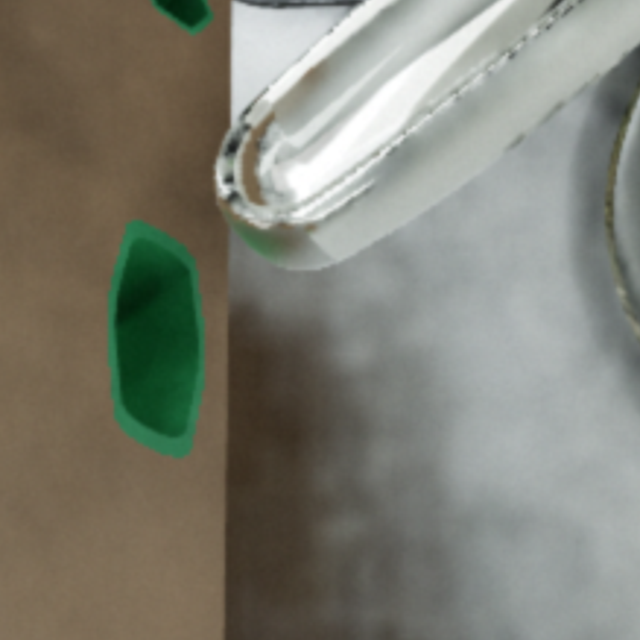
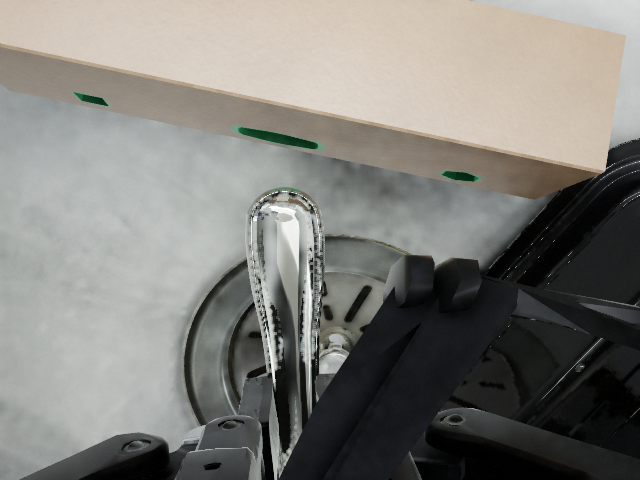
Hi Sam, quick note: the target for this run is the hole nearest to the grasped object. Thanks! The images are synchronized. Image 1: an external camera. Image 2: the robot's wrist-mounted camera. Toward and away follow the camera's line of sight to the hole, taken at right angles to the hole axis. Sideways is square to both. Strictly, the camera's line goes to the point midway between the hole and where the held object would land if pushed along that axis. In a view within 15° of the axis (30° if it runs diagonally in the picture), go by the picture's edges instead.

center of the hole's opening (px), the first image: (158, 334)
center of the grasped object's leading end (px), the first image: (234, 223)
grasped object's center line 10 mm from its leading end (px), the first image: (330, 150)
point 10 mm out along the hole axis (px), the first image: (231, 285)
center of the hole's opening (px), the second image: (278, 138)
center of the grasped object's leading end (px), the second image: (282, 186)
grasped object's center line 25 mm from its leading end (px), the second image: (287, 281)
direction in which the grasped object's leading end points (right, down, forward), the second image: [-0.05, -1.00, -0.08]
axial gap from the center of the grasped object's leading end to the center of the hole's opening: 13.0 mm
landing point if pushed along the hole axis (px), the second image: (292, 138)
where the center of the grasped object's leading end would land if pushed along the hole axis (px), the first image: (139, 292)

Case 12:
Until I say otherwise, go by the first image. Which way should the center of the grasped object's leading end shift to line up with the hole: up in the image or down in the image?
down

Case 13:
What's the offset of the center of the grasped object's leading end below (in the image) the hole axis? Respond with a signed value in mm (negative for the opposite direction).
-4.4

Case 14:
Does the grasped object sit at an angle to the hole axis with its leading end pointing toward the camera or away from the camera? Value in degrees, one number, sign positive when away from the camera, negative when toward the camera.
-17

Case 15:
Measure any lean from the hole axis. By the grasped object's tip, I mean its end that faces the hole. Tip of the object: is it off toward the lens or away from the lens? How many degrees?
Toward the lens, 17°

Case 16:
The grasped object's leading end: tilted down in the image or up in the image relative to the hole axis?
down
